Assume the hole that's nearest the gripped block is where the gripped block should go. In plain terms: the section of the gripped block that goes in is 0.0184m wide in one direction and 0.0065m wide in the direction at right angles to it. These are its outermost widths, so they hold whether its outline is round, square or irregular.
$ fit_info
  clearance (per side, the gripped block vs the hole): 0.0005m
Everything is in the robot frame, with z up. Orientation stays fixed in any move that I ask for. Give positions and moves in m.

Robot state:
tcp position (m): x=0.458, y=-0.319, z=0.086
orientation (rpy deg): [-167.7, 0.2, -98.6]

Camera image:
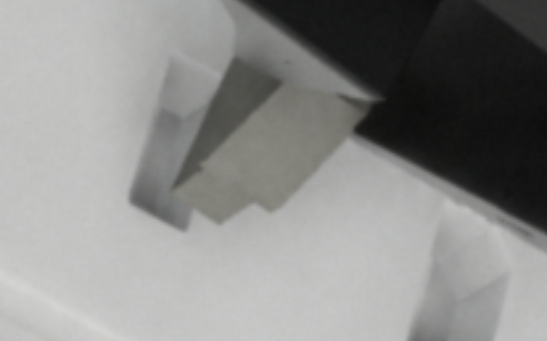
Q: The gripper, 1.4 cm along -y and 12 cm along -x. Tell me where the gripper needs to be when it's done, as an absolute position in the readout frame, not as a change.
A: x=0.338, y=-0.333, z=0.086
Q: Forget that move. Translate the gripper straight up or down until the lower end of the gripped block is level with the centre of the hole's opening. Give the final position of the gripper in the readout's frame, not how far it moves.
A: x=0.458, y=-0.319, z=0.077
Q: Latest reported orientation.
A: [-167.7, 0.2, -98.6]
